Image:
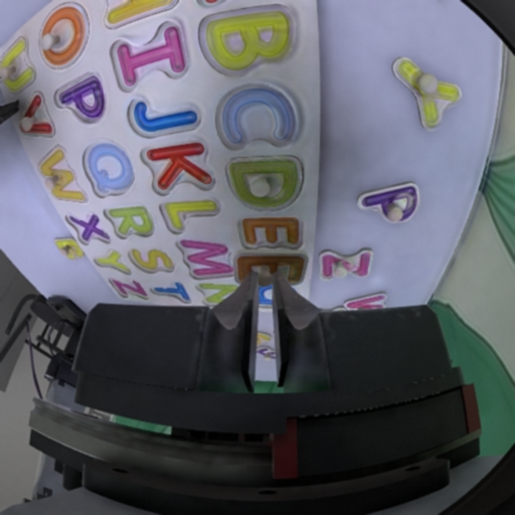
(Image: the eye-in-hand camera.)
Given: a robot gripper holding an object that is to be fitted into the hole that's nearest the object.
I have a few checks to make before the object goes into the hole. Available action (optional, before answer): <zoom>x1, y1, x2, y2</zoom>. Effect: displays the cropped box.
<zoom>200, 180, 340, 320</zoom>
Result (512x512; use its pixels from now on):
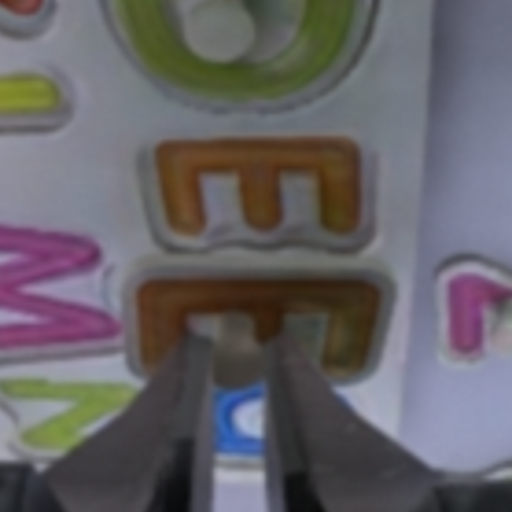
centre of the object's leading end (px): [256, 318]
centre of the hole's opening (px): [258, 198]
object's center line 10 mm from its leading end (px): [257, 364]
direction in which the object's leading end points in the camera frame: [0.01, -0.73, 0.69]
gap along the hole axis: 31.1 mm
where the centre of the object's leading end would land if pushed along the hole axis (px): [268, 197]
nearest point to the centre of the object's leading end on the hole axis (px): [244, 319]
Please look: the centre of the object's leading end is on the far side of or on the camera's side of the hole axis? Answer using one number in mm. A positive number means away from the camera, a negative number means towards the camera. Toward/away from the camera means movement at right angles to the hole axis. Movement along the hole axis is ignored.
-0.7
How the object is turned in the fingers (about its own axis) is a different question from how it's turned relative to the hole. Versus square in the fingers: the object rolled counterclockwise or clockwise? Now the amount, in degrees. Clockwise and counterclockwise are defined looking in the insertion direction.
clockwise, 2°
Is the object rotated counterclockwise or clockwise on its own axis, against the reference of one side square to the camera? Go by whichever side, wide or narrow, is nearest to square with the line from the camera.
clockwise
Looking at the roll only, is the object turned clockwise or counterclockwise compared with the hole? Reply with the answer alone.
clockwise
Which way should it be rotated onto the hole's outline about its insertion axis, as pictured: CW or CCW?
CCW
